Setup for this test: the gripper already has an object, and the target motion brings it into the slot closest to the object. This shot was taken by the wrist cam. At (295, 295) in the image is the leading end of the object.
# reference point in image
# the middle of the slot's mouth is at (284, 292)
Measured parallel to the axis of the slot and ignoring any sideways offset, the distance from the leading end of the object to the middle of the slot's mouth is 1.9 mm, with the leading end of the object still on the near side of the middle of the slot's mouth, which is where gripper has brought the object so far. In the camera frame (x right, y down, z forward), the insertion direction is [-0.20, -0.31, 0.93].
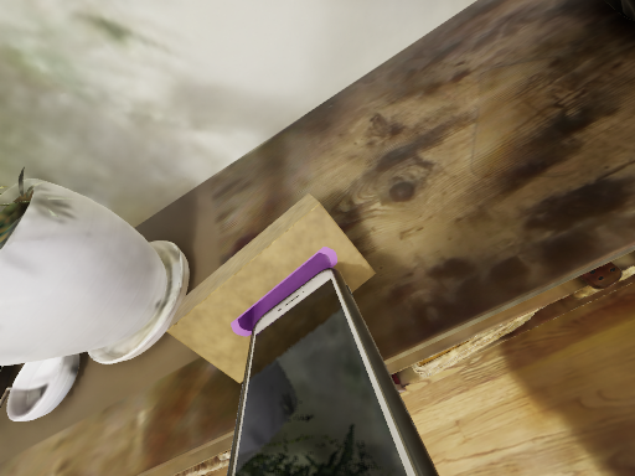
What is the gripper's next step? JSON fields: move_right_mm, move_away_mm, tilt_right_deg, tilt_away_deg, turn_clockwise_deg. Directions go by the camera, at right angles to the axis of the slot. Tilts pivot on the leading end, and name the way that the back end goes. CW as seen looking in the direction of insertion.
{"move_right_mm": -6.8, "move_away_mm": -3.0, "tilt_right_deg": 4, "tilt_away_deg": 1, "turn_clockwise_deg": -1}
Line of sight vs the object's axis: 30°
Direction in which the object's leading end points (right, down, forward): [-0.12, -0.30, 0.94]
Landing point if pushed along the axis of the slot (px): (295, 294)
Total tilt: 5°
